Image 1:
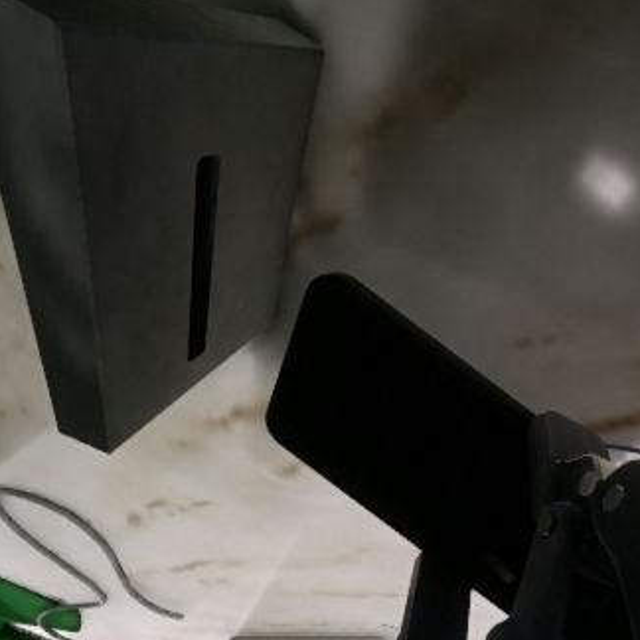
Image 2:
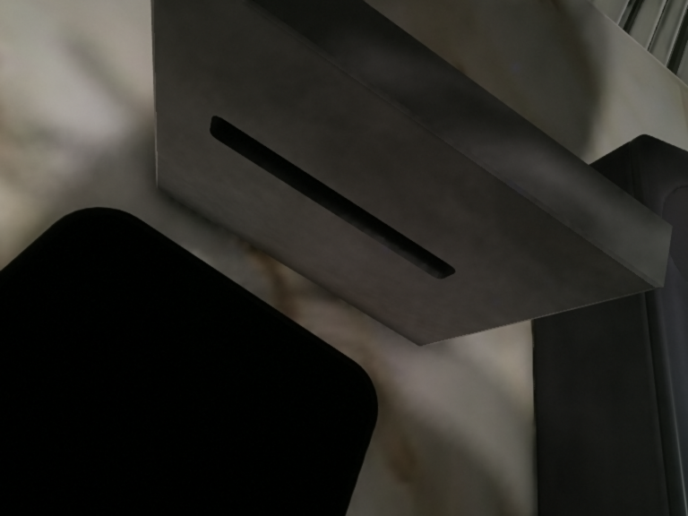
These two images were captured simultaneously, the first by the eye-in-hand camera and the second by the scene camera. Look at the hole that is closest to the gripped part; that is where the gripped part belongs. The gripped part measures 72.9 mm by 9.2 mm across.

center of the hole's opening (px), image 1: (201, 273)
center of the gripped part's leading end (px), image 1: (290, 354)
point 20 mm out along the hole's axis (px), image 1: (260, 304)
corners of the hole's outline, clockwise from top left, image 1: (197, 158), (220, 153), (204, 351), (187, 364)
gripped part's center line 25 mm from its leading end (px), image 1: (349, 399)
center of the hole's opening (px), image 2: (335, 203)
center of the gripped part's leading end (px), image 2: (247, 298)
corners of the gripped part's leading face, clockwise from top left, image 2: (116, 199), (375, 371), (355, 380), (111, 221)
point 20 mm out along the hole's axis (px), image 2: (300, 265)
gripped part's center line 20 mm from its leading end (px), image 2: (195, 380)
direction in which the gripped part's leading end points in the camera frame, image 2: [0.35, -0.70, 0.62]
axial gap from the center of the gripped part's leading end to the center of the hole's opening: 35.7 mm
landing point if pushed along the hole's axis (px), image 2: (321, 176)
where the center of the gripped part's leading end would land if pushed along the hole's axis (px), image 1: (185, 300)
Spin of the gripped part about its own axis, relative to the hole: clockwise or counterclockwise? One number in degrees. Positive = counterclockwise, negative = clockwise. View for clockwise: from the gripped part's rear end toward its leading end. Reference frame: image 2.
-4
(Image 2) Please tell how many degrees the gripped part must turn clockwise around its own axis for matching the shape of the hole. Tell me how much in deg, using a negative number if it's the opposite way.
-4
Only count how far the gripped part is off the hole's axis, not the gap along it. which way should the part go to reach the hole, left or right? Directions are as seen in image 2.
right
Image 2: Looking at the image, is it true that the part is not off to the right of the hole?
Yes
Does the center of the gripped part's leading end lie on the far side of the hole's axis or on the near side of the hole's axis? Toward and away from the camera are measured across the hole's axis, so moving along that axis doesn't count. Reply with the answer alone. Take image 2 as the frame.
near side
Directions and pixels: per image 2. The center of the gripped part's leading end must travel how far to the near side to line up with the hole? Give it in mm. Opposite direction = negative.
-7.6
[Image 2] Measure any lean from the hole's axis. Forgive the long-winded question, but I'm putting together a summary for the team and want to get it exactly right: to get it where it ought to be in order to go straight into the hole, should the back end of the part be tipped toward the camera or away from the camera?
Away
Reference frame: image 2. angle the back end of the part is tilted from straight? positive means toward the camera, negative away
+13°
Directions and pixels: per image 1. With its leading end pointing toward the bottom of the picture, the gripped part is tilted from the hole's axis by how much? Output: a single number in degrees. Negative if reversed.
-9
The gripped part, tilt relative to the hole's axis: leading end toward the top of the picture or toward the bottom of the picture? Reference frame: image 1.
up
